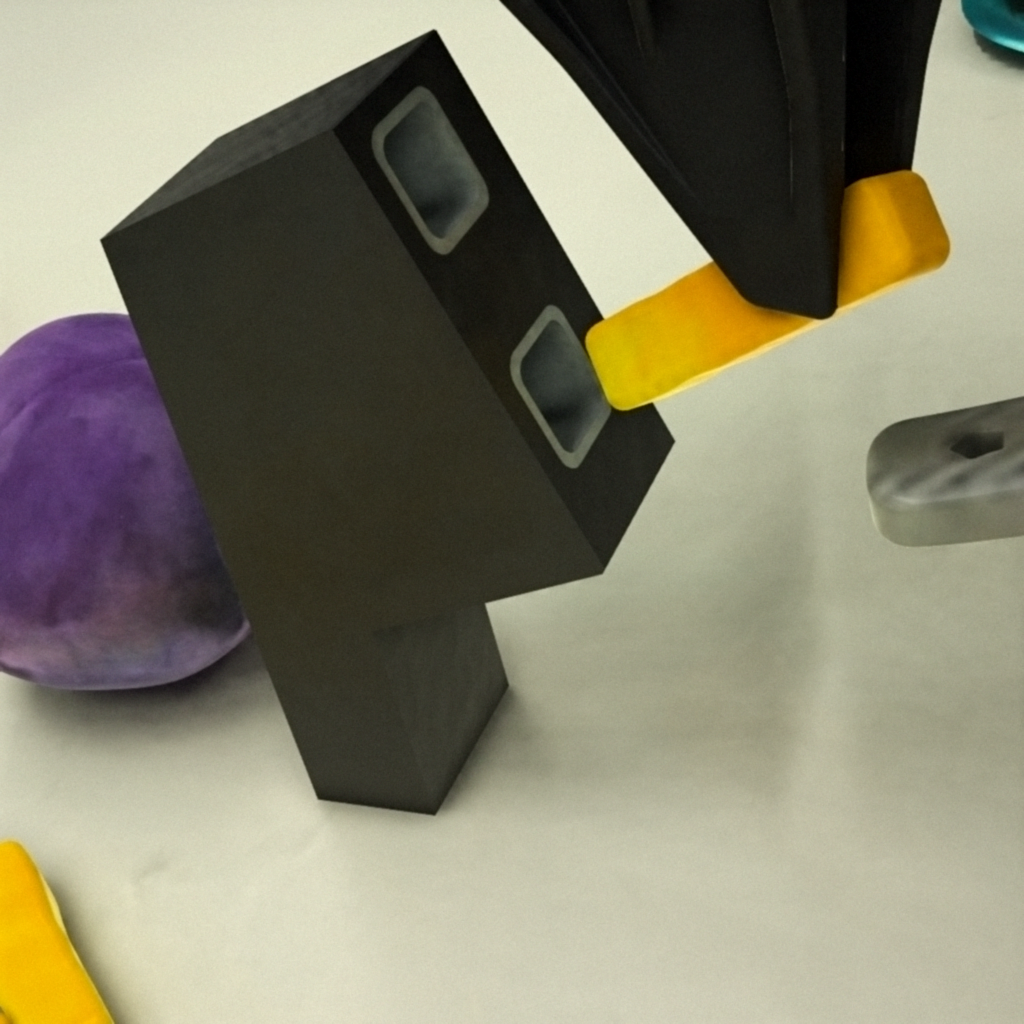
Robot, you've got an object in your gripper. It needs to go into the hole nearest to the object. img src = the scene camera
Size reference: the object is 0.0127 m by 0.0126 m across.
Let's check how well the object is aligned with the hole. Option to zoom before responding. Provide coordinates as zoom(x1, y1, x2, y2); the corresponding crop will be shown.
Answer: zoom(460, 60, 950, 550)
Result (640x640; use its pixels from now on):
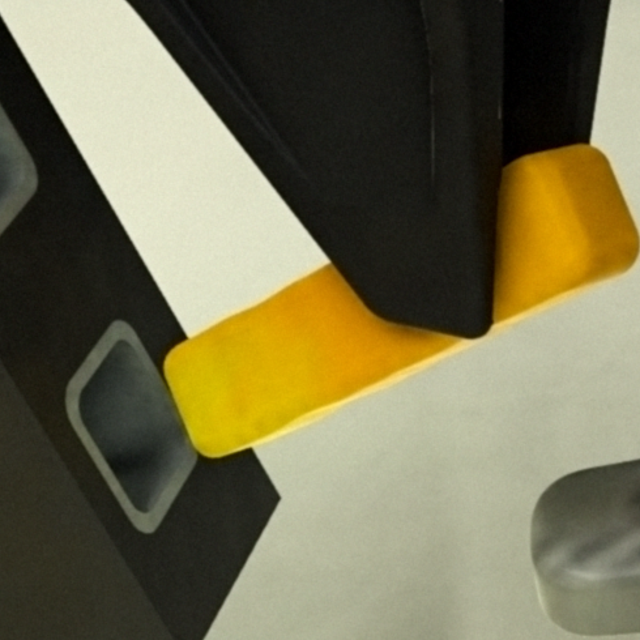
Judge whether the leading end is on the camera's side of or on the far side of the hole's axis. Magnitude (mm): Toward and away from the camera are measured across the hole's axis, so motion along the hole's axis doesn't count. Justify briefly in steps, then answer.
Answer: Leading end at [202, 404], hole at [133, 426]
Gap along the axis ≈ 9.4 mm
Pushed straight in, it lands at [131, 427]
Its miss has a component of 2.7 px towards the camera
Scale that way ≈ 5.01 px/mm
Offset = 2.7 / 5.01 = 0.5 mm
=> camera's side, 0.5 mm
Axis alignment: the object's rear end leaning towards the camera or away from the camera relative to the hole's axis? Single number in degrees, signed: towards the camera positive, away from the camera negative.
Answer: 11
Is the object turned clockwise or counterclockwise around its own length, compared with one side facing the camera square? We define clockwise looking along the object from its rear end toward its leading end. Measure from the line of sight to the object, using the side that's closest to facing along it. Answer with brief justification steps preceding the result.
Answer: Across its leading end, its midline runs from [182, 354] to [222, 453]
Square to the camera, that would run from [178, 356] to [226, 452]
So it's rolled about 7° clockwise
=> clockwise
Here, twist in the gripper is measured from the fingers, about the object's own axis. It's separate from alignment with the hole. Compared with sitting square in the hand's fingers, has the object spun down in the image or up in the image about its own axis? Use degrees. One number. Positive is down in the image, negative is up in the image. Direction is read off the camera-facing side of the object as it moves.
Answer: -5
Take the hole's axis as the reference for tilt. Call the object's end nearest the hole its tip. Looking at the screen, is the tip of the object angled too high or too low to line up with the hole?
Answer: Too low
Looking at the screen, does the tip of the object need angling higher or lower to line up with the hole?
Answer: Higher
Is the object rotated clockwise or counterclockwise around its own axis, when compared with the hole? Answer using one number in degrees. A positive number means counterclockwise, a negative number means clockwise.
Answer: -25
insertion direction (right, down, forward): [-0.78, 0.22, 0.58]
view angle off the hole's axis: 57 degrees
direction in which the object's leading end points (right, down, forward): [-0.62, 0.28, 0.73]
